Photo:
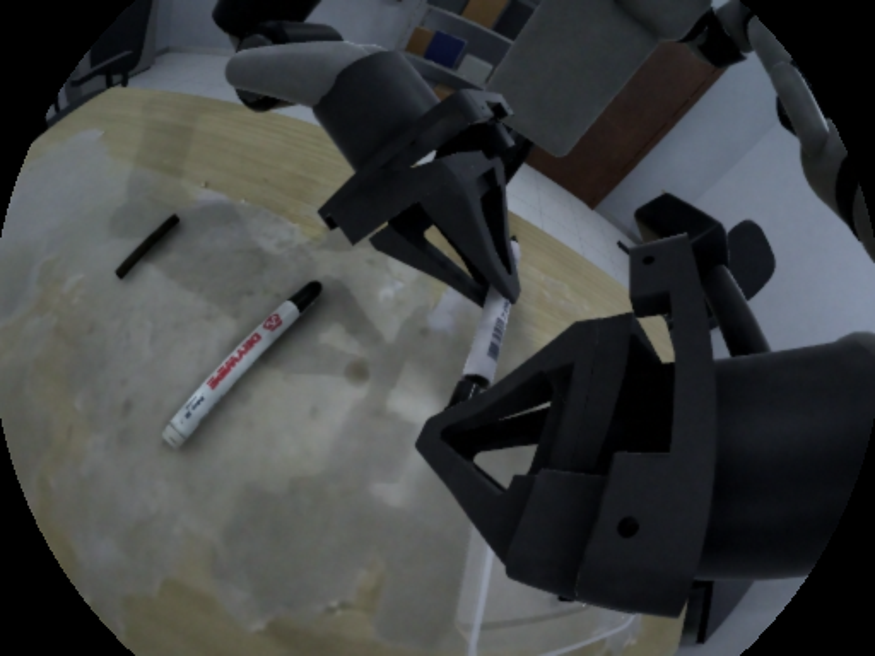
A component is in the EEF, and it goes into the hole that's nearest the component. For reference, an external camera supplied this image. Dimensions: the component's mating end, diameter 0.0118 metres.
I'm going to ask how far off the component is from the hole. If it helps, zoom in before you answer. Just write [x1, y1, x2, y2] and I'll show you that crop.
[400, 320, 580, 500]
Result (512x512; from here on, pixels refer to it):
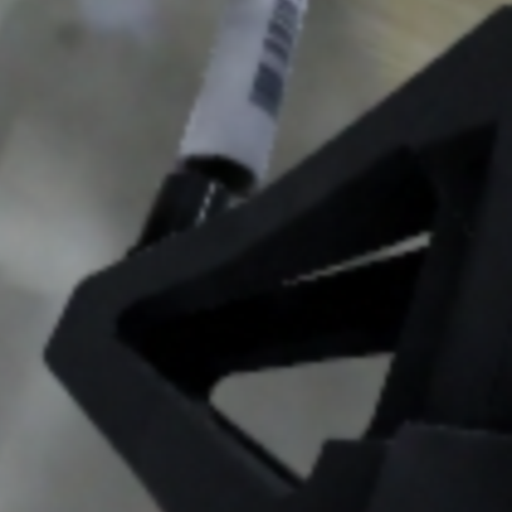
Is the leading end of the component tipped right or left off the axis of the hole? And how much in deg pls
Right, 3 degrees
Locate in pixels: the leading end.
x=197, y=188
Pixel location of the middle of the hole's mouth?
x=218, y=177
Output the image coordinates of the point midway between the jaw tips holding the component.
x=96, y=343
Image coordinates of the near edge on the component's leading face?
x=201, y=172
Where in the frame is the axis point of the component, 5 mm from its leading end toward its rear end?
x=187, y=216
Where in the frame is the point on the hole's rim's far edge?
x=212, y=194
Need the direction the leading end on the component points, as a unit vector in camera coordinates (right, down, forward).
[0.35, -0.76, 0.55]
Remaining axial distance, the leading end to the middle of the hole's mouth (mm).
3.0 mm
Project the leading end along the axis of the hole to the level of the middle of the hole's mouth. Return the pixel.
x=202, y=172
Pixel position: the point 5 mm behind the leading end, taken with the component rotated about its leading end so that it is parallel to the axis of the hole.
x=189, y=215
